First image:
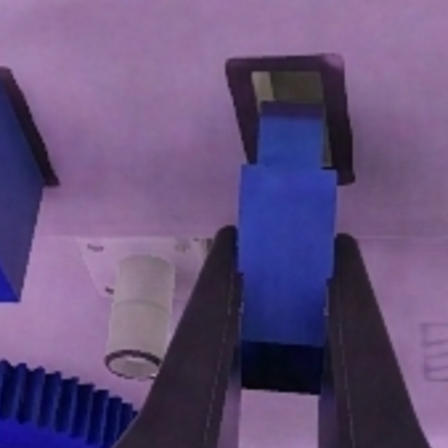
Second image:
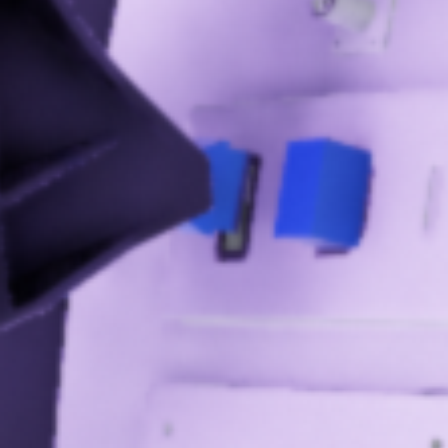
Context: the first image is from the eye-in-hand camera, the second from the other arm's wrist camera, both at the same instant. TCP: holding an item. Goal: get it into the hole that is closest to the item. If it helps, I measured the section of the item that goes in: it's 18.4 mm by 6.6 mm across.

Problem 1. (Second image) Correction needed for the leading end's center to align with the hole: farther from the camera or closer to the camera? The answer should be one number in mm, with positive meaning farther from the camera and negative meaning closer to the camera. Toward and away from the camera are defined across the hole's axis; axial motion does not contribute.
0.1
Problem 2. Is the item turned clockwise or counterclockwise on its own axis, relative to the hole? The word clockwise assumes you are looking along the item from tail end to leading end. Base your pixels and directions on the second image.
clockwise
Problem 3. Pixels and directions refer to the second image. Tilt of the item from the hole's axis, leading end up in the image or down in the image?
up
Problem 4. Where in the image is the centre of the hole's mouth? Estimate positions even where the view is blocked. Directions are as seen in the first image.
(293, 125)
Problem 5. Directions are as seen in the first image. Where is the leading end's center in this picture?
(289, 155)
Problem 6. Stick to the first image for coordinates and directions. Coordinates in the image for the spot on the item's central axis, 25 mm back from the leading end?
(279, 358)
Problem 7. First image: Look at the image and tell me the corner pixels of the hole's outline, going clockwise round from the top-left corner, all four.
(249, 72), (321, 70), (334, 174), (268, 174)
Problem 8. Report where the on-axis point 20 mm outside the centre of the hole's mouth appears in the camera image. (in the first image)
(286, 289)
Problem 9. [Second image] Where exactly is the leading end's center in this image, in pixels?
(236, 191)
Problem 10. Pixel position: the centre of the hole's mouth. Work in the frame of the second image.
(237, 207)
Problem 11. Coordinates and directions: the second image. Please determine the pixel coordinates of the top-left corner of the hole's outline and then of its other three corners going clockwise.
(233, 166), (254, 164), (241, 250), (221, 250)
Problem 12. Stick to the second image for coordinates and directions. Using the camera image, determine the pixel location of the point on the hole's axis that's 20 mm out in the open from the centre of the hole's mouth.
(178, 194)
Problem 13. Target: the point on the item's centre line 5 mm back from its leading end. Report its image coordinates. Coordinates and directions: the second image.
(222, 189)
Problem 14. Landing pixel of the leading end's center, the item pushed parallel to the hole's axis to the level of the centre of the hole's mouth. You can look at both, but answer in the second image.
(241, 192)
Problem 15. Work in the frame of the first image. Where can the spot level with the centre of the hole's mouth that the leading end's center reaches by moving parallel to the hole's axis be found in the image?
(290, 143)
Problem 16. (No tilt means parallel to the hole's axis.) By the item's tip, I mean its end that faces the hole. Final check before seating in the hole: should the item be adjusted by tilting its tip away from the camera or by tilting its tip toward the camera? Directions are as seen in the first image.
It should be adjusted by tilting its tip 3.7° toward the camera.
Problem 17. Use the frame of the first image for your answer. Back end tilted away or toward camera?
toward
